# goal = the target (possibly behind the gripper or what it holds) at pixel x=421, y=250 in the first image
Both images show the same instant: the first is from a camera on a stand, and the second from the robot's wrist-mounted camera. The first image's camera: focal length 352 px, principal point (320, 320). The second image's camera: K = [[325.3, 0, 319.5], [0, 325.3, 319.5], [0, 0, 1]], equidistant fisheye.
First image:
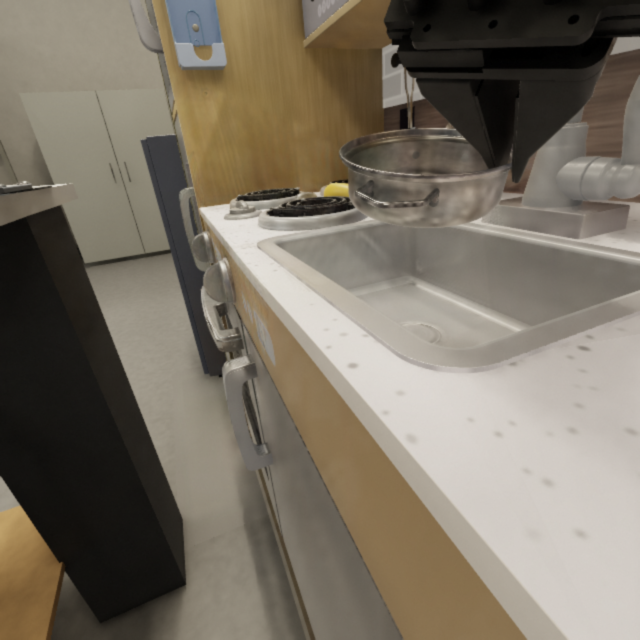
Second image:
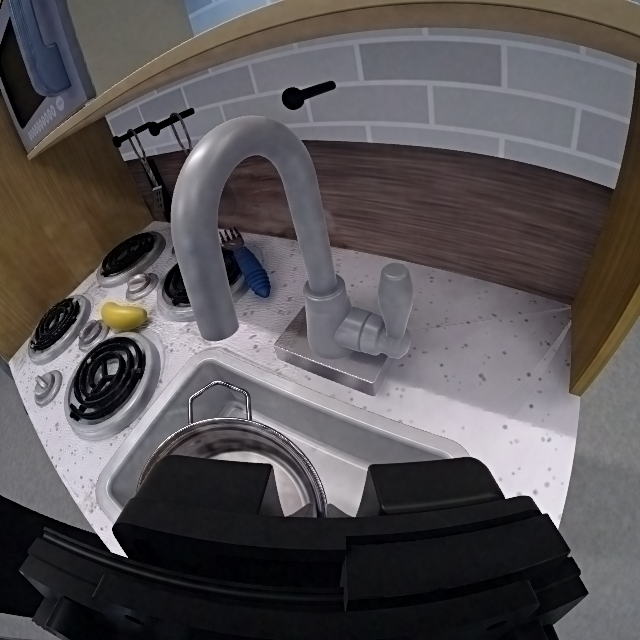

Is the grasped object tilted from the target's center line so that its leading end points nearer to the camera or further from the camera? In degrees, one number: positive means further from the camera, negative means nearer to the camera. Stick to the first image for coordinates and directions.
12.6

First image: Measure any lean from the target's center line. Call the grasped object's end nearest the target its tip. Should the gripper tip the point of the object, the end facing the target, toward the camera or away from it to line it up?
Toward the camera

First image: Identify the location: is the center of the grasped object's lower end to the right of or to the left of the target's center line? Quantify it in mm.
2.1 mm left

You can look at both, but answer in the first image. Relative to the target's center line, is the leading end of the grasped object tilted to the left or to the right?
Left

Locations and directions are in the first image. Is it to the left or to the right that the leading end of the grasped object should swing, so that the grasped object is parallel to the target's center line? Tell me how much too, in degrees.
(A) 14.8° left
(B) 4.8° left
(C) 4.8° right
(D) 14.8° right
C

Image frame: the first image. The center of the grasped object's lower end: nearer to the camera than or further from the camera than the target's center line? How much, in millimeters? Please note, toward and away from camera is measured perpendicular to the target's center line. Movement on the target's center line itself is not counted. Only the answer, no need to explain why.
22.9 mm nearer
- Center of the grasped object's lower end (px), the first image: (420, 201)
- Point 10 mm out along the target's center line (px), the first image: (422, 236)
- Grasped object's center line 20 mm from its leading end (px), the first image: (424, 167)
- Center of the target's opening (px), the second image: (253, 491)
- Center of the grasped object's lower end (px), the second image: (238, 512)
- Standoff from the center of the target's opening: 37.3 mm
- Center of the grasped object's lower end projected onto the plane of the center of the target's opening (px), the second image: (260, 522)
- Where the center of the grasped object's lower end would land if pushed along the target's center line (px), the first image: (418, 260)

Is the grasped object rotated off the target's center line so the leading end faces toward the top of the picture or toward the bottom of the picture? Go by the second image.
Up

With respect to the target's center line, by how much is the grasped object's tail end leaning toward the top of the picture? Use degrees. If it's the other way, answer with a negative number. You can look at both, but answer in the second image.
-4.7

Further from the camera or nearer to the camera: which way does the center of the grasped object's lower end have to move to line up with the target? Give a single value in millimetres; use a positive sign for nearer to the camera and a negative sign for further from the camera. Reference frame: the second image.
-15.7

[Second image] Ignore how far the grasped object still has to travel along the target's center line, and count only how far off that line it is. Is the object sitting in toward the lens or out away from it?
in
